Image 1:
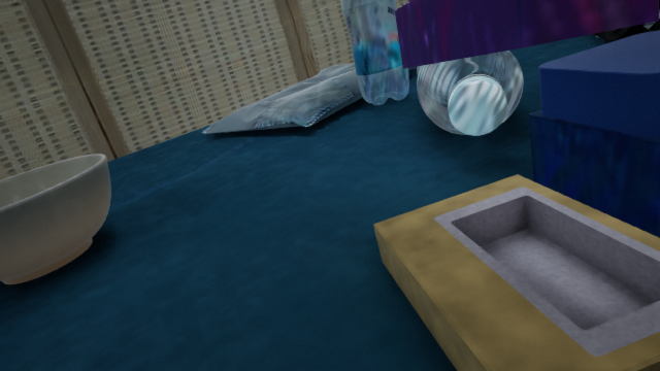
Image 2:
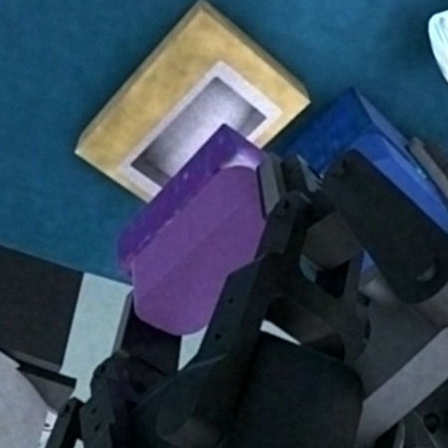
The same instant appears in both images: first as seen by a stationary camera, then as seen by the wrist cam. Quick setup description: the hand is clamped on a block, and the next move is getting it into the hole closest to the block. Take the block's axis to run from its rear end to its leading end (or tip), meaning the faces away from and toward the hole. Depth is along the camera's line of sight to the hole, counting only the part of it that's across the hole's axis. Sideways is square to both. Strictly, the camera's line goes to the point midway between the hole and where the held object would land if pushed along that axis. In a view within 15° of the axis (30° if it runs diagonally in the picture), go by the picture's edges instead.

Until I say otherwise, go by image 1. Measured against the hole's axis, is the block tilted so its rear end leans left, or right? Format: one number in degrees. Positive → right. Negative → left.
+1
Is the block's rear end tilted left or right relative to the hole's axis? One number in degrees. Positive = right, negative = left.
+1
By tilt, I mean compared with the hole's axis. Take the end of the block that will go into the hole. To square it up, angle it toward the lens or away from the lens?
Away from the lens
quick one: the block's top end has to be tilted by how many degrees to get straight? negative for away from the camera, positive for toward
+8°
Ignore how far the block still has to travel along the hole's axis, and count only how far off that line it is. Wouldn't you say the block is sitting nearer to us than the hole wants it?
No
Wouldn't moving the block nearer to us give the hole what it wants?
Yes
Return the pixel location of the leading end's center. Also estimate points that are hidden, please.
(499, 50)
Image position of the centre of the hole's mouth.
(548, 245)
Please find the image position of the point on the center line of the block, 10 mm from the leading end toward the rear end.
(496, 11)
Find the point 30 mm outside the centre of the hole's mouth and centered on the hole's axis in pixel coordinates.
(541, 154)
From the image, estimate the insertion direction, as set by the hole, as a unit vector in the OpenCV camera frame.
[0.25, 0.90, 0.36]
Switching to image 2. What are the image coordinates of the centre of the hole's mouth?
(196, 142)
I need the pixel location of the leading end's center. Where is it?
(199, 204)
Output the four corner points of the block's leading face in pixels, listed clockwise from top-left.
(223, 121), (285, 167), (177, 272), (115, 238)
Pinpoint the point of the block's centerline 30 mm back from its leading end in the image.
(211, 257)
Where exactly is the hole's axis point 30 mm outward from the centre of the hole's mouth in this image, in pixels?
(196, 178)
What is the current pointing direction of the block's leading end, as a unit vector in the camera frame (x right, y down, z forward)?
[-0.08, -0.48, 0.87]
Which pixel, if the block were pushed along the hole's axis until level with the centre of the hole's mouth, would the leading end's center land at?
(199, 125)
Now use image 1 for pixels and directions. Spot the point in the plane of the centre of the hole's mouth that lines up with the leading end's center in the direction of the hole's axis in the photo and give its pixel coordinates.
(518, 240)
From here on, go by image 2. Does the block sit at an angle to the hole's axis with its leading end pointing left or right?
left
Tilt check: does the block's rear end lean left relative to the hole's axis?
no
